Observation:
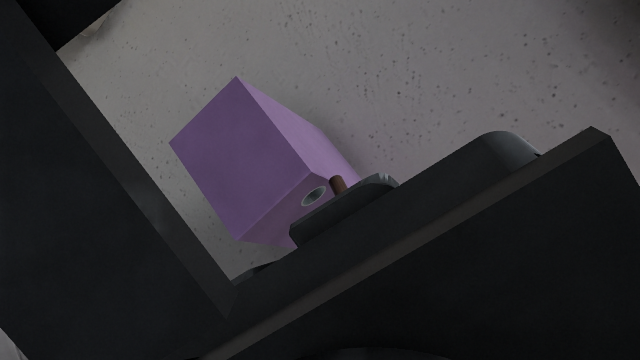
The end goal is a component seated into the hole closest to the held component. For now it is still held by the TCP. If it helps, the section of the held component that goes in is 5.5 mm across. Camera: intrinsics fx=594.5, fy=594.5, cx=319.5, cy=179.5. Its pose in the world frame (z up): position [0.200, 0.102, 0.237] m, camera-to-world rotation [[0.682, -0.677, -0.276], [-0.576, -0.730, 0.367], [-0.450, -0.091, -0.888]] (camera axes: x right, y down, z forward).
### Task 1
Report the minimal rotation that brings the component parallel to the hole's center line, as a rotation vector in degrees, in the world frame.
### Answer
[11, 0, 7]

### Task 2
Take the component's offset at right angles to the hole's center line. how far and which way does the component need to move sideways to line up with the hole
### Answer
9 mm left

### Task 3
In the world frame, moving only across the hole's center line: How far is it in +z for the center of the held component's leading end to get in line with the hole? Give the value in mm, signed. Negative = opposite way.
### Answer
-4

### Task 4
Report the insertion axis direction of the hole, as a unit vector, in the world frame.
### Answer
[0.00, 1.00, 0.00]

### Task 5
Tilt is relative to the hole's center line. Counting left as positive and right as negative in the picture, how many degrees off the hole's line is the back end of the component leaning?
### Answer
10°

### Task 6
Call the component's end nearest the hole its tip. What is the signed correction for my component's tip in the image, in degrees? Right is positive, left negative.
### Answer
-10°

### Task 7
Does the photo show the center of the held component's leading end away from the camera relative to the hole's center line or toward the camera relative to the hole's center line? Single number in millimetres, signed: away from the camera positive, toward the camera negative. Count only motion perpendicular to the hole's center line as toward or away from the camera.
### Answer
-7

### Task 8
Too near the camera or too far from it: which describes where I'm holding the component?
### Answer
Too near the camera.
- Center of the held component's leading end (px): (334, 178)
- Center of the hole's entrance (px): (313, 196)
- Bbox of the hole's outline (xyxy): [303, 187, 324, 204]
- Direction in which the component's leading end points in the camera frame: [-0.39, -0.78, 0.49]
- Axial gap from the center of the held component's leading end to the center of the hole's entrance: 2 mm
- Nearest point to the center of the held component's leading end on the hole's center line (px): (317, 200)
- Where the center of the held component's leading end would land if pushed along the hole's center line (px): (330, 173)
